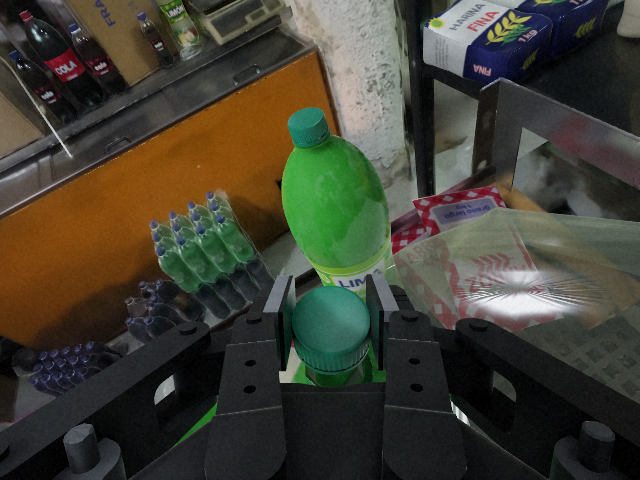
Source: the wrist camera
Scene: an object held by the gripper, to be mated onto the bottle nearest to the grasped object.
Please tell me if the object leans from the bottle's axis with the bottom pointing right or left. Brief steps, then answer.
Bottom at (331, 337)
10 mm back along its center line: (331, 325)
If it were straight, that would be at (325, 326)
The difference has a component of 5.6 px right
At about 2.5 px/mm, that's 5.6 / 2.5 = 2.2 mm
Its top leans asin(2.2 / 10) = 13° that way, so its bottom points left
=> left
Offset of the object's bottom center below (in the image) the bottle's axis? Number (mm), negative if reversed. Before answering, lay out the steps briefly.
Bottom at (331, 337), bottle at (330, 360)
Gap along the axis ≈ 19.0 mm
Pushed straight on, it lands at (341, 354)
Its miss has a component of 5.1 px up in the image
Scale that way ≈ 2.17 px/mm
Offset = 5.1 / 2.17 = 2.4 mm
=> -2.4
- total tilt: 13 deg
